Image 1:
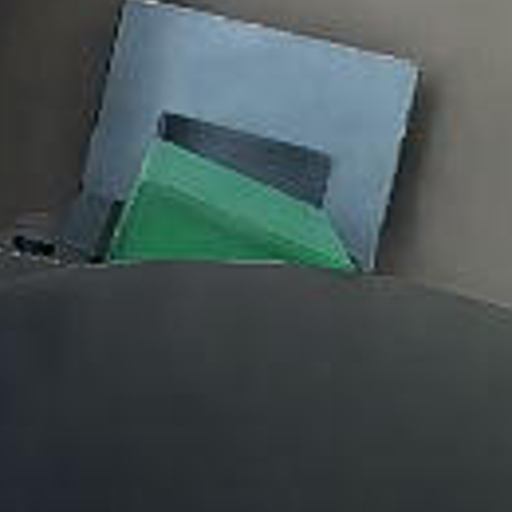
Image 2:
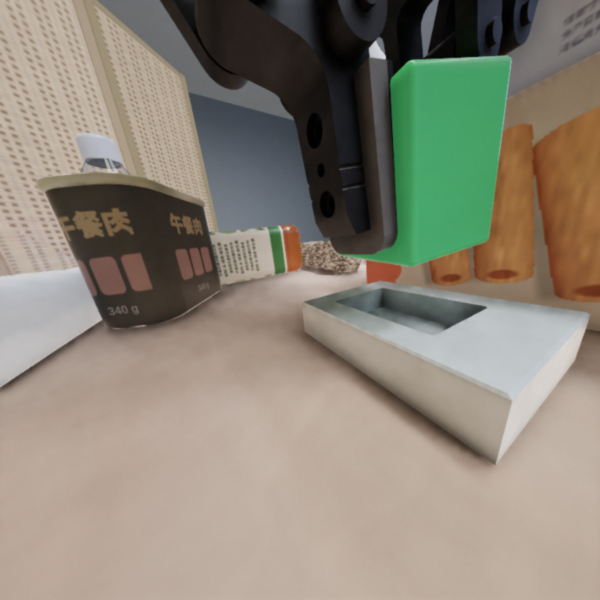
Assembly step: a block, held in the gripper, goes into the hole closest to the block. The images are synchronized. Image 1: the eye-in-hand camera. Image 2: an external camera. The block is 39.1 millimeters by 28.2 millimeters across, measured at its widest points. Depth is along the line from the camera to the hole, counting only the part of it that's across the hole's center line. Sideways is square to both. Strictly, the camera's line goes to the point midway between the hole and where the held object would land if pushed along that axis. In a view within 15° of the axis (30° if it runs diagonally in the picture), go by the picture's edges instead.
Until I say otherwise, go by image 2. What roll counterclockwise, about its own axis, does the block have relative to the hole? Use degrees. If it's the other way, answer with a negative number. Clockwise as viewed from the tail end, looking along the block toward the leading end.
-10

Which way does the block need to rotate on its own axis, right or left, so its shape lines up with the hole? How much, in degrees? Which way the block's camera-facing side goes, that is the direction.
10° right

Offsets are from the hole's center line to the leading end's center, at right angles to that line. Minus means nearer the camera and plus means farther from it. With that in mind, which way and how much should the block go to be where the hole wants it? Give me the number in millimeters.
-3.2 mm

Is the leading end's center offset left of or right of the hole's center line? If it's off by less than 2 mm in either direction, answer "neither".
neither

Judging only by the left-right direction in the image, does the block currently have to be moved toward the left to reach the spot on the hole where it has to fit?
No

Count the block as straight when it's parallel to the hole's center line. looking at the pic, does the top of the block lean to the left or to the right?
left

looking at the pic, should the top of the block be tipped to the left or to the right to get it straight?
right

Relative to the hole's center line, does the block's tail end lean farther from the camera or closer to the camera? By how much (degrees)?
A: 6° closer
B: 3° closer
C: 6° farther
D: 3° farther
A
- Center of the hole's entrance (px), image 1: [219, 249]
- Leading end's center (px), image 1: [189, 289]
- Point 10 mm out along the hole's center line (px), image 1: [212, 261]
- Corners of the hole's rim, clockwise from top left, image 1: [161, 110], [334, 153], [278, 389], [108, 341]
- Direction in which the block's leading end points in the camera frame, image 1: [0.04, -0.03, 1.00]
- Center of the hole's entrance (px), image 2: [399, 303]
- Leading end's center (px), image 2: [397, 250]
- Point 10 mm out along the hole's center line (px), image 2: [401, 277]
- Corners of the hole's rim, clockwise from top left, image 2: [334, 301], [382, 287], [488, 307], [434, 336]
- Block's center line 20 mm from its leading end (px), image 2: [395, 188]
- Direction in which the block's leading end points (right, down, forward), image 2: [0.21, 0.91, 0.36]
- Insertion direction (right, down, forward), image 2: [0.11, 0.95, 0.29]
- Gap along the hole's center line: 19.0 mm
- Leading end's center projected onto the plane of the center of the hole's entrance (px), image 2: [396, 300]
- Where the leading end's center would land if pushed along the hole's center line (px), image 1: [204, 263]

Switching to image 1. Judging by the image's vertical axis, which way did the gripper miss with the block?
Down
